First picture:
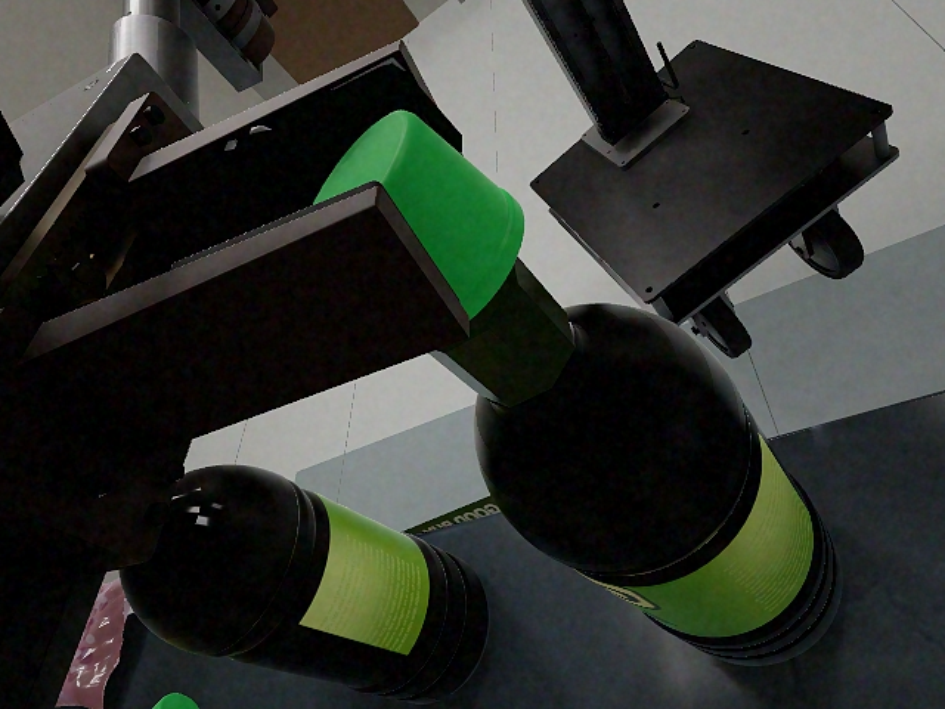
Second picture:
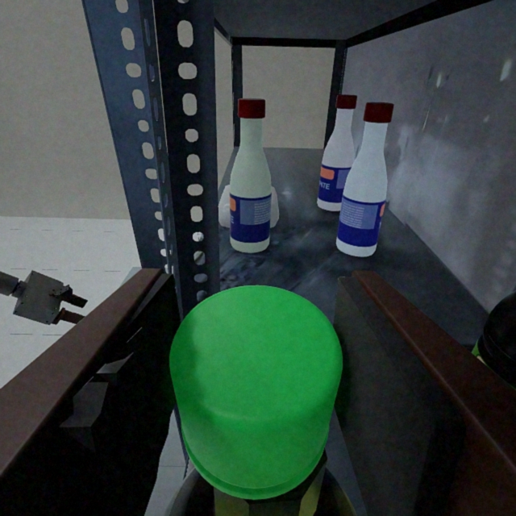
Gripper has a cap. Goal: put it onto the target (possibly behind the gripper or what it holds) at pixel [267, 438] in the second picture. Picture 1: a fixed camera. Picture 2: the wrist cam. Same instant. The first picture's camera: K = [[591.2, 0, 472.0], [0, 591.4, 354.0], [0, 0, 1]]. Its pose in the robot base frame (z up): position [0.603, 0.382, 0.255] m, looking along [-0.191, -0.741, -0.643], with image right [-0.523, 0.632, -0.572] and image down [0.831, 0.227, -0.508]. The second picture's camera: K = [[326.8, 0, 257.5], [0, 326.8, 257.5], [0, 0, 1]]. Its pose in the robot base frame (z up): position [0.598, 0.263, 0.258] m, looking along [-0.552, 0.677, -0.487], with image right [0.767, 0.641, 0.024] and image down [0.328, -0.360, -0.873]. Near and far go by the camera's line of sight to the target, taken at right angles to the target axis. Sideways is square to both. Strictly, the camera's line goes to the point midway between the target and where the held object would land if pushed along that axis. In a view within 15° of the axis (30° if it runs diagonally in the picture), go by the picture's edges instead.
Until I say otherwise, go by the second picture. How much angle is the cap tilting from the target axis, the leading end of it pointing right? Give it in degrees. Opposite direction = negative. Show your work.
Leading end at [255, 414]
20 mm back along its center line: [256, 358]
If it were straight, that would be at [257, 344]
The difference has a component of 0.4 px left
At about 5.59 px/mm, that's 0.4 / 5.59 = 0.1 mm
Its back end leans asin(0.1 / 20) = 0° that way
Final answer: 0
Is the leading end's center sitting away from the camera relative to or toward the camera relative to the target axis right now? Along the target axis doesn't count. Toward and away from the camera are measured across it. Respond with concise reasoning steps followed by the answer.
The second picture: leading end at [255, 414], target at [267, 438]
The first picture: leading end at [461, 266], target at [462, 295]
Let g be the gap along the axis, d the offset away from the second picture's camera, and s the offset to the right in the second picture
s ≈ -2.9 mm
In the second picture it looks 4.2 mm out along the axis: 0.53 g + 0.85 d + 0.03 s = 4.2
In the first picture it looks 3.9 mm out along the axis: 0.81 g - 0.33 d - 0.48 s = 3.9
Solving: g = 4.1 mm, d = 2.5 mm
Final answer: away
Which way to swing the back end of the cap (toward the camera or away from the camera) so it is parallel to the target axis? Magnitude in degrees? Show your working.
If it were straight, the cap would be seen about 35° from end-on
It's seen about 26° from end-on
Its back end leans 35 - 26 = 9° toward the camera, so its leading end points away from the camera
Final answer: away, 9°
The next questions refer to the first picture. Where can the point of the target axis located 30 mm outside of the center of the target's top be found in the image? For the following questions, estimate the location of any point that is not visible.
[348, 183]
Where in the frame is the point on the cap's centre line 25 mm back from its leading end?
[351, 181]
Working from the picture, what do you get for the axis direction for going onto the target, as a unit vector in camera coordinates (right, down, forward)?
[0.57, 0.51, 0.64]
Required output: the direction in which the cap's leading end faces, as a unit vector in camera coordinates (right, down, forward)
[0.69, 0.46, 0.56]
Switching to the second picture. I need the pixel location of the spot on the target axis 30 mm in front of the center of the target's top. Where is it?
[274, 330]
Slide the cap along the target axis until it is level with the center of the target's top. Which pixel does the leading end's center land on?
[254, 426]
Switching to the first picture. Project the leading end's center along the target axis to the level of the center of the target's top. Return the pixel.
[474, 279]
